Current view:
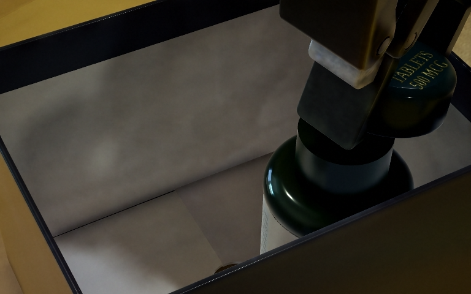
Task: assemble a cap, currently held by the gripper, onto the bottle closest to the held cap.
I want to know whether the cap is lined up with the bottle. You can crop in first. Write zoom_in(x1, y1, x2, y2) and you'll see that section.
zoom_in(201, 0, 471, 270)
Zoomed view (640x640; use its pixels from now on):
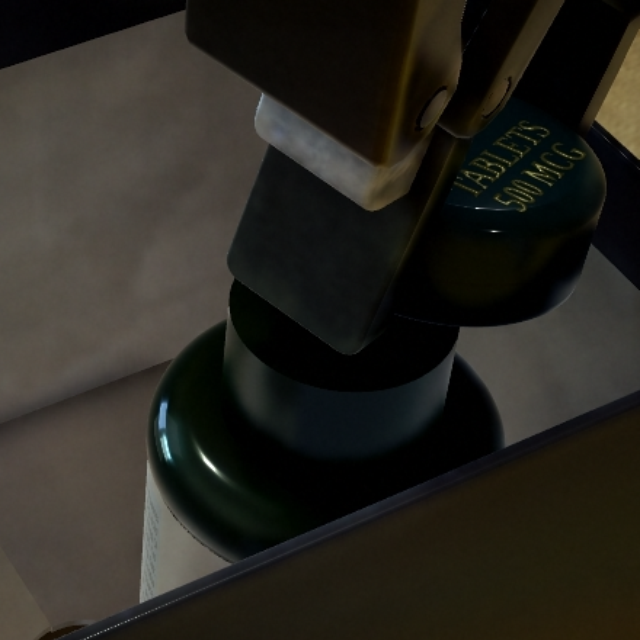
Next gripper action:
Swing the cap's rear end 4° to the left and 11° nearer to the camera, pivoting on its lower end. Move the cap 10.1 mm to the left and 8.9 mm nearer to the camera. Then push it straight on.
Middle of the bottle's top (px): (344, 307)
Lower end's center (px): (432, 245)
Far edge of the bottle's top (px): (358, 230)
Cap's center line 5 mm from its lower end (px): (440, 213)
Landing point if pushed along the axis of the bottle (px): (426, 274)
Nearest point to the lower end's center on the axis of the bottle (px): (348, 278)
